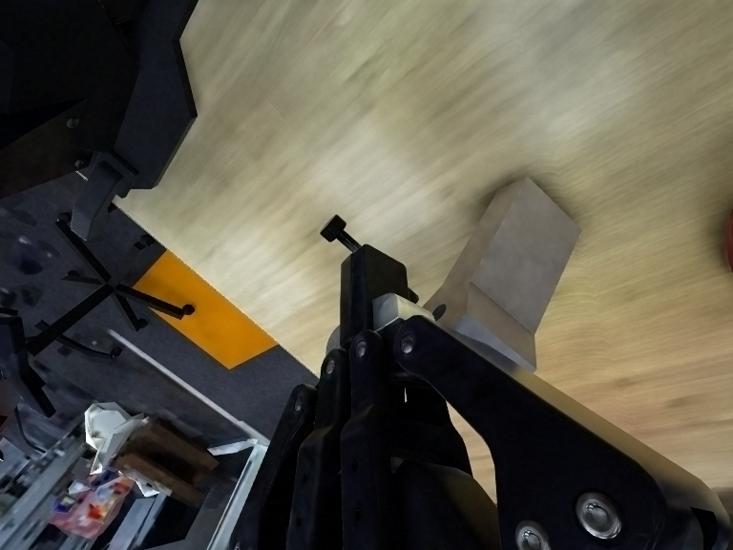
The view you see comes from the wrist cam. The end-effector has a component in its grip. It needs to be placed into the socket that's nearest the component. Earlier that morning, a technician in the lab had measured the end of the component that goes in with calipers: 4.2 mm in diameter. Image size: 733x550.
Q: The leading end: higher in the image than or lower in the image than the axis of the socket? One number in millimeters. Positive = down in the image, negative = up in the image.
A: +1.8

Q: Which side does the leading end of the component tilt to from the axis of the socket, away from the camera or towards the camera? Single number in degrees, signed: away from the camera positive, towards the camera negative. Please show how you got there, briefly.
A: Leading end at (416, 301)
30 mm back along its center line: (361, 253)
If it were straight, that would be at (358, 255)
The difference has a component of 0.5 px towards the camera
At about 0.47 px/mm, that's 0.5 / 0.47 = 1.1 mm
Its tail end leans asin(1.1 / 30) = 2° that way, so its leading end points away from the camera
So: +2

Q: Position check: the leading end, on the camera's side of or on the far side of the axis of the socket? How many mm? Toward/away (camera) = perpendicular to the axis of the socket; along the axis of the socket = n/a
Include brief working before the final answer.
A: Leading end at (416, 301), socket at (438, 312)
Gap along the axis ≈ 13.1 mm
Pushed straight in, it lands at (439, 319)
Its miss has a component of 5.2 px towards the camera
Scale that way ≈ 1.08 px/mm
Offset = 5.2 / 1.08 = 4.8 mm
So: 4.8 mm to the camera's side

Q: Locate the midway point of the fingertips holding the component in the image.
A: (373, 261)

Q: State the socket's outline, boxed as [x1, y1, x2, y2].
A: [430, 303, 446, 321]

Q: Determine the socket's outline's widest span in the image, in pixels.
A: 22

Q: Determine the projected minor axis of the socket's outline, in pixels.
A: 10

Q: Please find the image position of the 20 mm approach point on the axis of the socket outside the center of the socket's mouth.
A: (403, 285)

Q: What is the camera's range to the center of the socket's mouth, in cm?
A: 15.7 cm

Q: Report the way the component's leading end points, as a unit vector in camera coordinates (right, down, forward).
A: [0.73, 0.63, 0.26]

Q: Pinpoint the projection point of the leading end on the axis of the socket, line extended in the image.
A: (415, 294)
